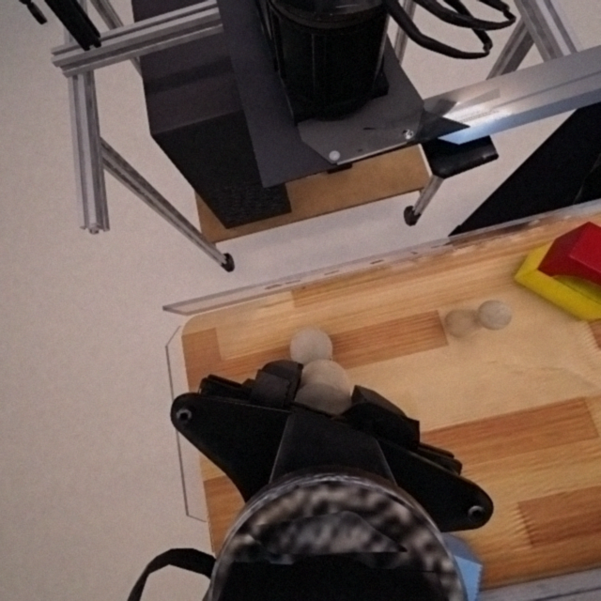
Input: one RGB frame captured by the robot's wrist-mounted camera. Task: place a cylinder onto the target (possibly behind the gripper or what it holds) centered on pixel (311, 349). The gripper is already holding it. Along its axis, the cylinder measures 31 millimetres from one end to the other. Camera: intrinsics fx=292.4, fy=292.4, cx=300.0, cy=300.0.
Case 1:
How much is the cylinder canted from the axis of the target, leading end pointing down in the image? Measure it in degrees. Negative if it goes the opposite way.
-20

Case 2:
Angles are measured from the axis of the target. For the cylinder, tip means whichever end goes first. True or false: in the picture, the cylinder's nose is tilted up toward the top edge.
True

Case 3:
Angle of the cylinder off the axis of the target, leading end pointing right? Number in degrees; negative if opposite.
2

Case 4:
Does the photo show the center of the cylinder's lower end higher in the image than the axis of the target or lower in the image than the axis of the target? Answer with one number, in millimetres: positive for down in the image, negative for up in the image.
19

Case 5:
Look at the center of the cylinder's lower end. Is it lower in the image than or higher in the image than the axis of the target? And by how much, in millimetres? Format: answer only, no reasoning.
lower, 19 mm

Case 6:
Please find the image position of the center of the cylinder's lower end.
x=323, y=382

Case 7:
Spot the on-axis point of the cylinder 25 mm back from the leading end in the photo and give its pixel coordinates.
x=322, y=404

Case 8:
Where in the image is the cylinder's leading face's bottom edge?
x=324, y=405

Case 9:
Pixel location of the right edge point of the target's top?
x=332, y=348

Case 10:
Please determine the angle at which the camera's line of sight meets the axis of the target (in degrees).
4 degrees

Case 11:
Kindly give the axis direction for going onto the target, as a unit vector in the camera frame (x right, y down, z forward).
[0.09, 0.19, 0.98]

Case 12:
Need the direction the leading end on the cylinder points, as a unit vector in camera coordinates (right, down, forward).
[0.12, -0.17, 0.98]

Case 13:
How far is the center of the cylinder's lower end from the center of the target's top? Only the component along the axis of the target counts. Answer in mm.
Can't tell exactly when looking along the axis: probably 16 to 37 mm. A side view would help.

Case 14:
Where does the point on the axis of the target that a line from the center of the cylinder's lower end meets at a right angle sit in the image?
x=308, y=348

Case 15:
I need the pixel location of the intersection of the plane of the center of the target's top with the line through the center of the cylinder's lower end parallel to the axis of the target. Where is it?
x=324, y=379
